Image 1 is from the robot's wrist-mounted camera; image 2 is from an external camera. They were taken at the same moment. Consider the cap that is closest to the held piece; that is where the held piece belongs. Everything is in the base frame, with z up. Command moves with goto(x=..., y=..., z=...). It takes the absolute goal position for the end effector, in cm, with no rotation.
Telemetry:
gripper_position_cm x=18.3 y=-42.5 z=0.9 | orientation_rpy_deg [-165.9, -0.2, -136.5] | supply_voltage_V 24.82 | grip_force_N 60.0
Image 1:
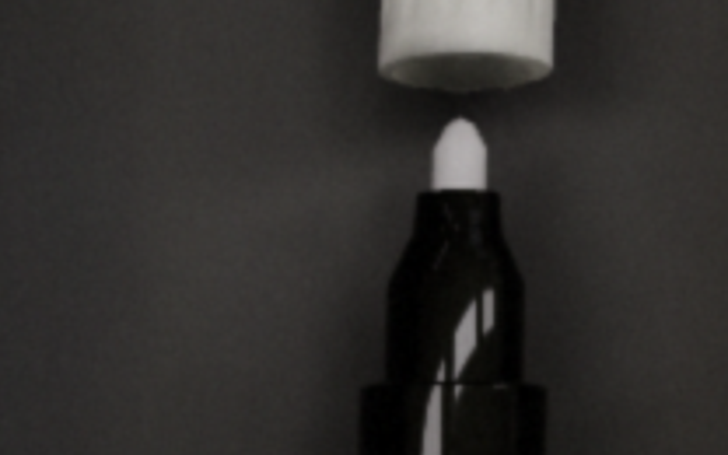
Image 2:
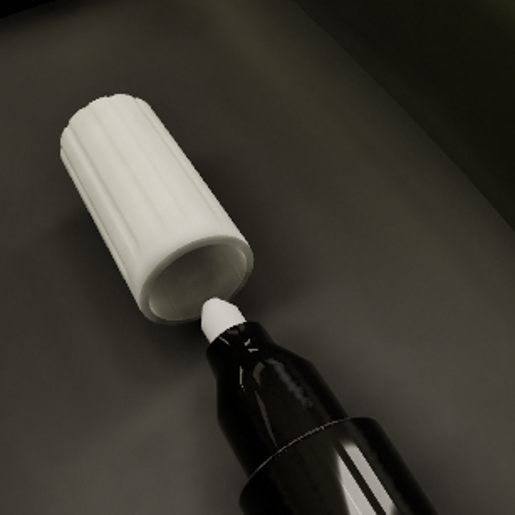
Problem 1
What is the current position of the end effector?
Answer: x=18.3 y=-42.5 z=0.9
